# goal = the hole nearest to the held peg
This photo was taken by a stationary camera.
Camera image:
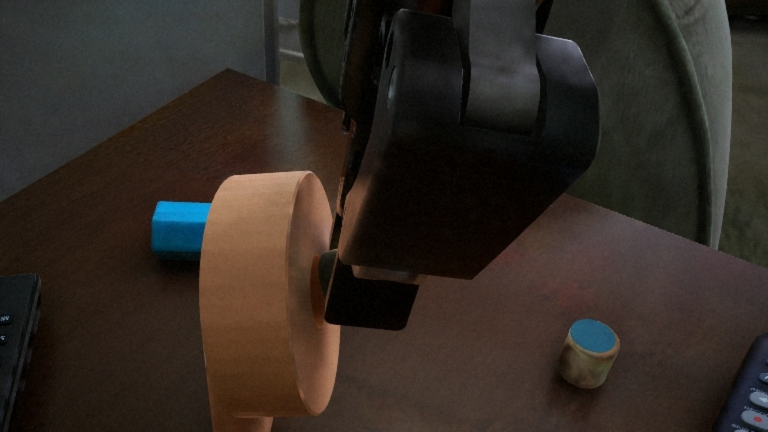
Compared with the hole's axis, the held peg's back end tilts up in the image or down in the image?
up

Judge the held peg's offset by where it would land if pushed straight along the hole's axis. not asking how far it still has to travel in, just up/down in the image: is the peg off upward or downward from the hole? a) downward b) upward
b

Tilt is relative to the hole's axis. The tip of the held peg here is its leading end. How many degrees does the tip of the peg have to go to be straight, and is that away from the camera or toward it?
4.4°, toward the camera

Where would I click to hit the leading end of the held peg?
(328, 285)

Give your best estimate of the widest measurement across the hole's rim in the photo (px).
74 px

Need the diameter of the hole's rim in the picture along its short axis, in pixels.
16 px

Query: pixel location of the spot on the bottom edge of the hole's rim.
(319, 328)

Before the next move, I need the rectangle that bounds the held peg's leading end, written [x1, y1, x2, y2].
[316, 252, 339, 317]

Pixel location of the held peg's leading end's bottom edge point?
(335, 318)

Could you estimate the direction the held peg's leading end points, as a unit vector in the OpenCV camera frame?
[-0.96, 0.23, 0.17]

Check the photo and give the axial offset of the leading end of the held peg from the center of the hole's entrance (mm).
2 mm

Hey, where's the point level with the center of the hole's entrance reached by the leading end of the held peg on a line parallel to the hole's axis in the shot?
(320, 285)

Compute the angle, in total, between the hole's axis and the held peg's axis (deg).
10.8°
